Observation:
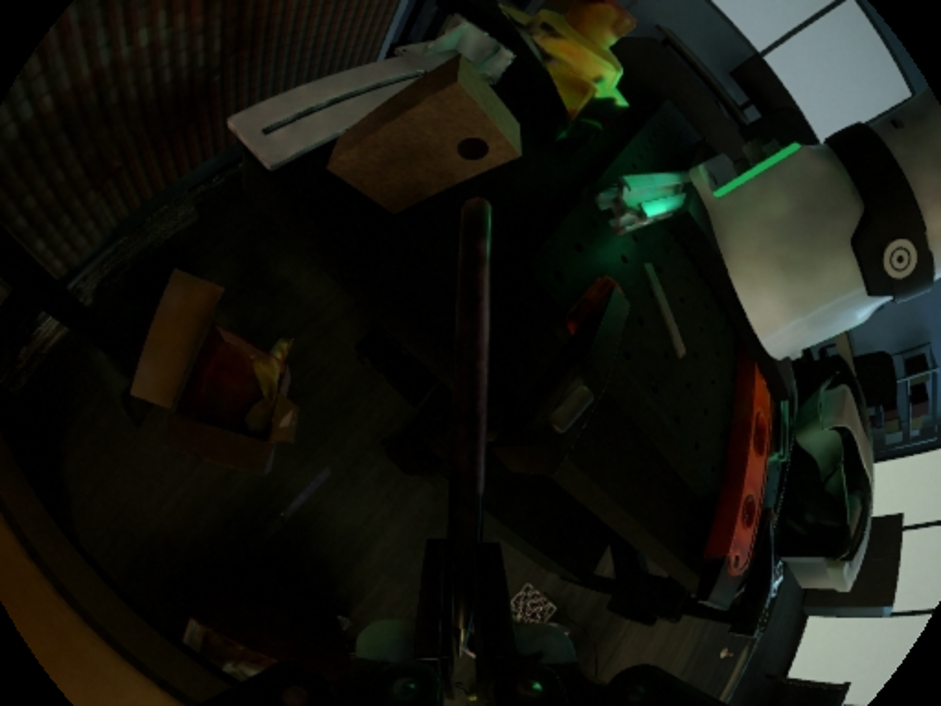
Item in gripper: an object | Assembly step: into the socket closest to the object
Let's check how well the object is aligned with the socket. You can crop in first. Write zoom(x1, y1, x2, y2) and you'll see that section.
zoom(360, 130, 570, 340)
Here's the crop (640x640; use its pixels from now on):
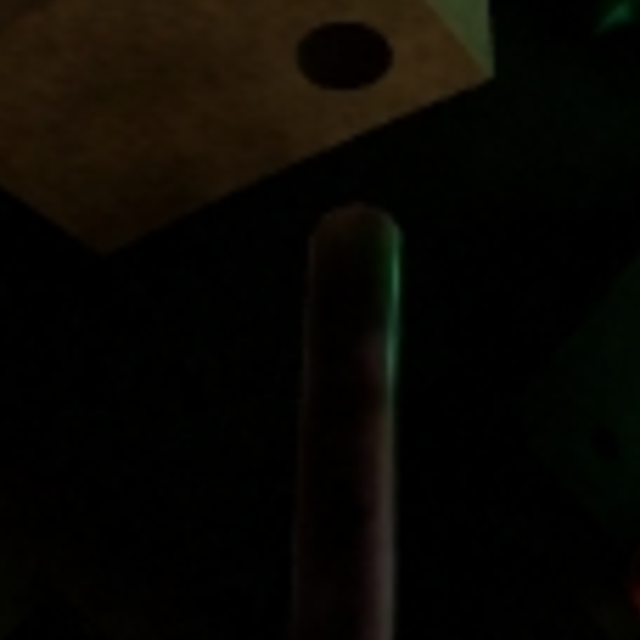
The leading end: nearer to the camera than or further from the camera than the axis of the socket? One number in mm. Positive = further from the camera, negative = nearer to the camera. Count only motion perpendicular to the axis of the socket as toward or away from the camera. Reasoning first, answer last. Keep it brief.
Leading end at [357, 223], socket at [343, 57]
Gap along the axis ≈ 22.0 mm
Pushed straight in, it lands at [364, 78]
Its miss has a component of 20.6 px further from the camera
Scale that way ≈ 6.55 px/mm
Offset = 20.6 / 6.55 = 3.1 mm
=> +3.1
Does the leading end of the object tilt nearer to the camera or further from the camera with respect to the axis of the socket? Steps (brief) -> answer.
Leading end at [357, 223]
30 mm back along its center line: [346, 502]
If it were straight, that would be at [345, 488]
The difference has a component of 16.1 px further from the camera
At about 5.11 px/mm, that's 16.1 / 5.11 = 3.2 mm
Its tail end leans asin(3.2 / 30) = 6° that way, so its leading end points nearer to the camera
=> Nearer
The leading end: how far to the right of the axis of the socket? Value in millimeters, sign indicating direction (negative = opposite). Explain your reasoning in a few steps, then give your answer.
Leading end at [357, 223], socket at [343, 57]
Gap along the axis ≈ 22.0 mm
Pushed straight in, it lands at [364, 78]
Its miss has a component of 21.5 px to the right
Scale that way ≈ 9.17 px/mm
Offset = 21.5 / 9.17 = 2.3 mm
=> +2.3
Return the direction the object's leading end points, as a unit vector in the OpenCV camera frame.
[0.04, -0.98, 0.19]
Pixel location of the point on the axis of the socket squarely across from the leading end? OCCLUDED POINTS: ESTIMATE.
[334, 201]
